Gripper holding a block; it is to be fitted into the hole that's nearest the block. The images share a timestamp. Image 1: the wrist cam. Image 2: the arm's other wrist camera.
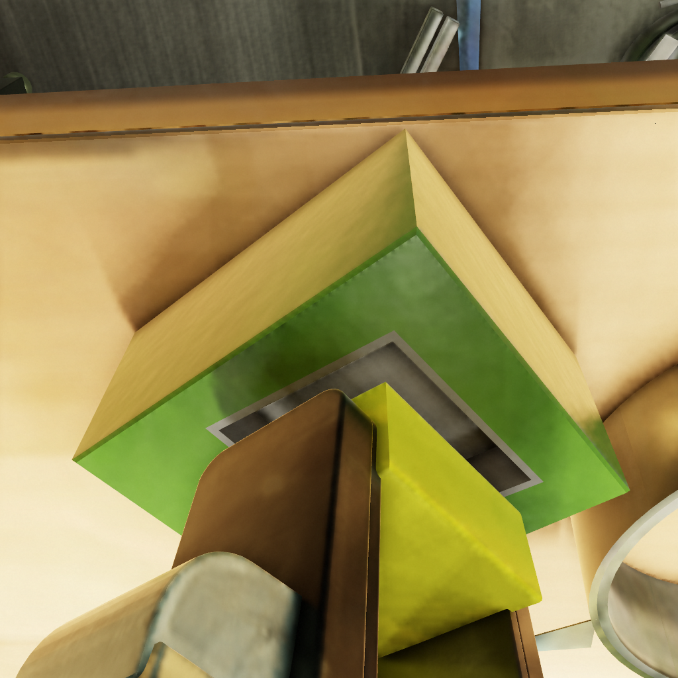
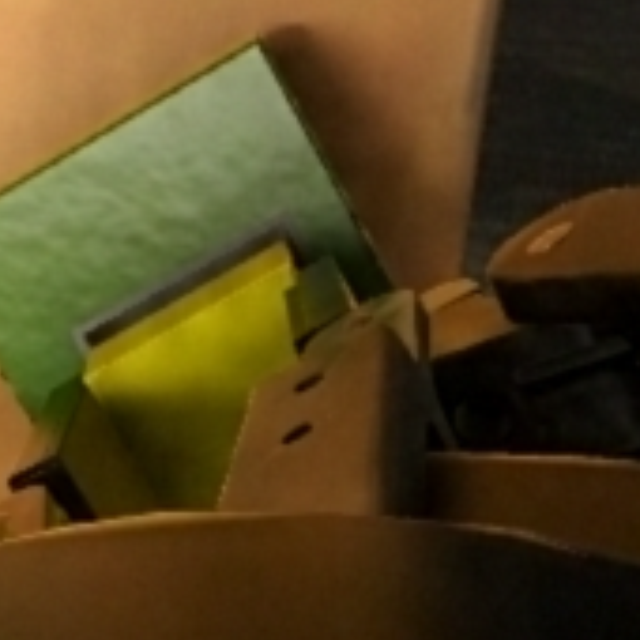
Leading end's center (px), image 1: x=373, y=486
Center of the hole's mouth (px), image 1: x=377, y=455
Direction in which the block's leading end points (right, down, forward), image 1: [0.03, -0.56, 0.83]
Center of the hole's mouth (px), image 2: x=228, y=372
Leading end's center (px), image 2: x=229, y=379
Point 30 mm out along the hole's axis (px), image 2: x=223, y=442
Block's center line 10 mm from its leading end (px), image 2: x=230, y=403
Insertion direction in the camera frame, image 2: [0.01, -0.32, 0.95]
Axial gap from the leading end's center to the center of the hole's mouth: 5.7 mm
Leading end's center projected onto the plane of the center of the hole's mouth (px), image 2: x=229, y=368
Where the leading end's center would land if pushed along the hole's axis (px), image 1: x=373, y=455
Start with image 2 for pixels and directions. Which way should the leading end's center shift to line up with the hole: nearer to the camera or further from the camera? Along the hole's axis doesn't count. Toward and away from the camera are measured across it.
Further
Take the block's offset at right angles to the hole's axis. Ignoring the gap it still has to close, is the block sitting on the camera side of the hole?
Yes
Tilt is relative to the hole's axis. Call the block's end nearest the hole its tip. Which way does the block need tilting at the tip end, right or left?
Right
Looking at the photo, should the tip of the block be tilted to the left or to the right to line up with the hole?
To the right.
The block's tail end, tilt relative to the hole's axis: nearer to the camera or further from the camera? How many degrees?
1° further
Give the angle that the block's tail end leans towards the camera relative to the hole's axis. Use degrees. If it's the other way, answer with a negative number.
-1
